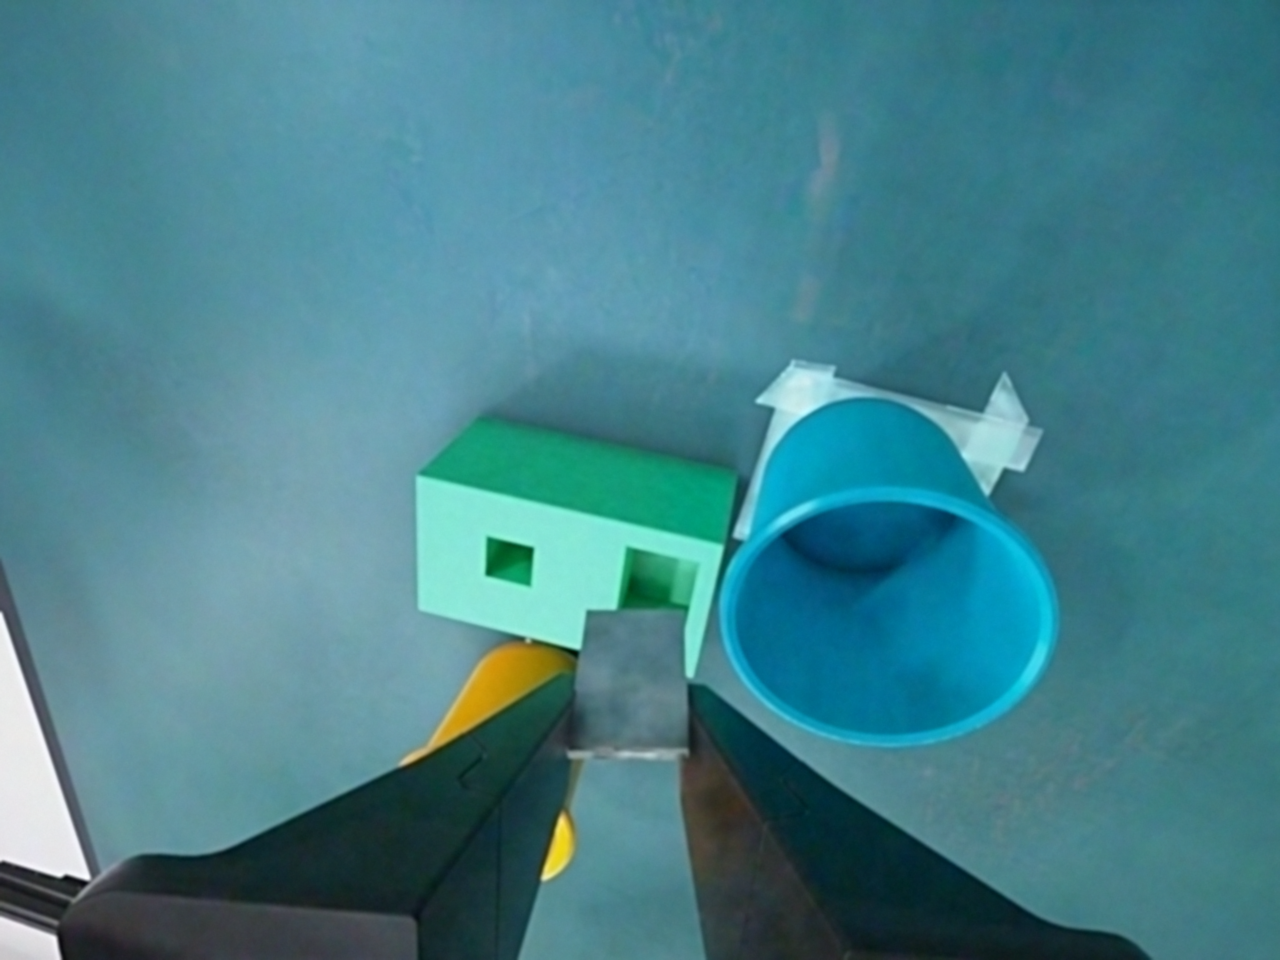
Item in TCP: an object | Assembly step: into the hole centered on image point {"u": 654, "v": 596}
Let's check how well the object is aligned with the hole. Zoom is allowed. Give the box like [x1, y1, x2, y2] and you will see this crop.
[320, 270, 890, 840]
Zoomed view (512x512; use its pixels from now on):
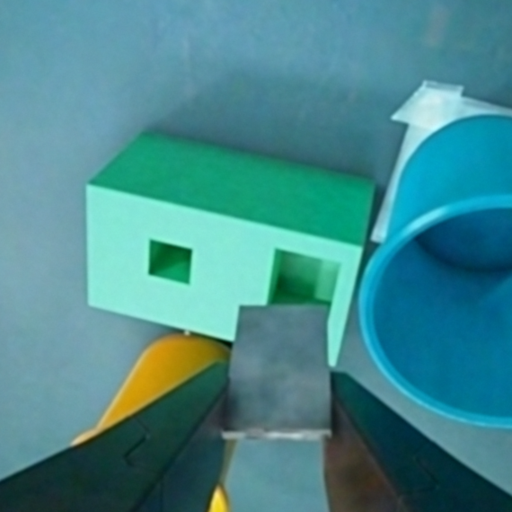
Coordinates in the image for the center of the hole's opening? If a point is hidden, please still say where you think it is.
(300, 293)
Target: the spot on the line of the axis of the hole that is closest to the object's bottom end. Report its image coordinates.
(262, 416)
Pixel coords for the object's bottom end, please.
(284, 349)
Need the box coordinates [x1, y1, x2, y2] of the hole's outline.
[263, 247, 341, 337]
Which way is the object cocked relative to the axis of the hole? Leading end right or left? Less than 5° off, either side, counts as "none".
Left
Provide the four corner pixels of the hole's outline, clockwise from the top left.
(274, 247), (341, 262), (325, 337), (263, 321)
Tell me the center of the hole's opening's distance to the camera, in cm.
19.6 cm
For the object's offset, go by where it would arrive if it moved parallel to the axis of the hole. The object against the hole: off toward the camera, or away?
toward the camera
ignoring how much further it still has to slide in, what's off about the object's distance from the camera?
it's too close
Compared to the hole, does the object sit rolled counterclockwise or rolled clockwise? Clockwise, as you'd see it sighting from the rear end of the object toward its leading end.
Counterclockwise
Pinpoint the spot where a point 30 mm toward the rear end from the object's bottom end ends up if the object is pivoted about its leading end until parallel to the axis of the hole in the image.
(250, 461)
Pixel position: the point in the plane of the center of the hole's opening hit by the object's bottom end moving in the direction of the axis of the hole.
(319, 234)
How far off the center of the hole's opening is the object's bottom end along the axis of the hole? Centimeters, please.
4.88 cm
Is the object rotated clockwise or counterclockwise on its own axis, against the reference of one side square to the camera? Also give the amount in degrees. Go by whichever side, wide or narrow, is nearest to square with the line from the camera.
Counterclockwise, 3°
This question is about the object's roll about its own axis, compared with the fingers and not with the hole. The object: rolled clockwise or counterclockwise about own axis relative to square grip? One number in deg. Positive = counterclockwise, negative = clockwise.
5
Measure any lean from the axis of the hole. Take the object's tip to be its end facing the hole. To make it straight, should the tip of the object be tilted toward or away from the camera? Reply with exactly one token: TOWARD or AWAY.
AWAY
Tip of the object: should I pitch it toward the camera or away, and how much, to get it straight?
Away, 4°
